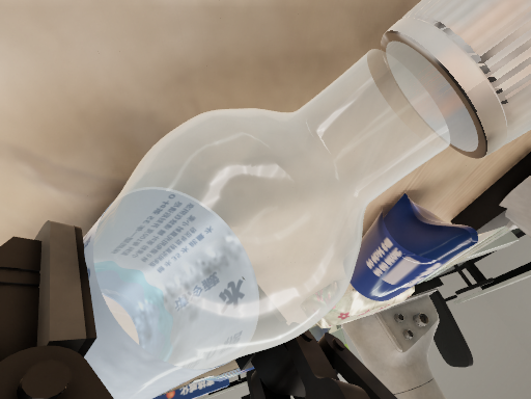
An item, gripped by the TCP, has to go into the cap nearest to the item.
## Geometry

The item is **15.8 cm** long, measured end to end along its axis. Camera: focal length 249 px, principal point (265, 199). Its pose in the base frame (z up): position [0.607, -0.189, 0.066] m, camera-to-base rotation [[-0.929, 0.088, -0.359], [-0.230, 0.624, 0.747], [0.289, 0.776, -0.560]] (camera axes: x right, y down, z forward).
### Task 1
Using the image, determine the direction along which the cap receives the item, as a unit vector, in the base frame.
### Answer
[-0.58, -0.81, 0.00]

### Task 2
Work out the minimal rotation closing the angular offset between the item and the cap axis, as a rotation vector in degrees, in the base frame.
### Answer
[-2, 1, 2]

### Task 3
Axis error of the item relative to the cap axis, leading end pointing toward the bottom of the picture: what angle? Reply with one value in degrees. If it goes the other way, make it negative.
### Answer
-1

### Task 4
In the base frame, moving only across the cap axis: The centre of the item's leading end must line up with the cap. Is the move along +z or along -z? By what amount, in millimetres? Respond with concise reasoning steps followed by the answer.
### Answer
Move toward the bottom of the picture ≈ 2.4 mm, along [-0.47, 0.33, 0.82]
Move to the far side ≈ -0.1 mm, along [-0.66, 0.48, -0.58]
z: 2.4 × 0.82 + -0.1 × -0.58 = 2.0 mm
Answer: +z, 2.0 mm

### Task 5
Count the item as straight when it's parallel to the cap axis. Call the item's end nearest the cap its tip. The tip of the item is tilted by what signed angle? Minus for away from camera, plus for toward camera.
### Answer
-3°

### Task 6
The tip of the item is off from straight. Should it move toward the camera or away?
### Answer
toward
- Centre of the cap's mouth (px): (427, 98)
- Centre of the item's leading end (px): (405, 101)
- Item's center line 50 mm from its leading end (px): (239, 229)
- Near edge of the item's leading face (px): (423, 85)
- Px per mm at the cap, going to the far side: 1.5
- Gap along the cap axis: 3.3 mm
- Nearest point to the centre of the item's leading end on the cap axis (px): (412, 109)
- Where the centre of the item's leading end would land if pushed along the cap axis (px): (420, 89)
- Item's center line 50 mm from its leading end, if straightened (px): (242, 224)
